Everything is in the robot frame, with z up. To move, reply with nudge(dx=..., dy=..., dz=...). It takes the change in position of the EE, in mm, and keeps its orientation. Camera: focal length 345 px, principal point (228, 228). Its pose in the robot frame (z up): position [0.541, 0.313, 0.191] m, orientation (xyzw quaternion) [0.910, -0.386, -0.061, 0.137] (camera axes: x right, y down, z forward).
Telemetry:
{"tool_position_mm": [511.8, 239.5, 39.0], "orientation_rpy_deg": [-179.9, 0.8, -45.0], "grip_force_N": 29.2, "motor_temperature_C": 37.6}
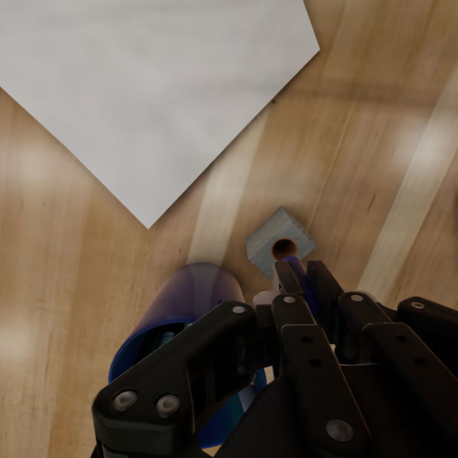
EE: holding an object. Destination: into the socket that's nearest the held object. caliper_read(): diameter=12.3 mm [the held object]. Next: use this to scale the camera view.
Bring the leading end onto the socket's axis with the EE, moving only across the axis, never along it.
nudge(dx=-0.7, dy=-1.9, dz=0.0)
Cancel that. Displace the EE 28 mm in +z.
nudge(dx=0.0, dy=0.0, dz=28.0)
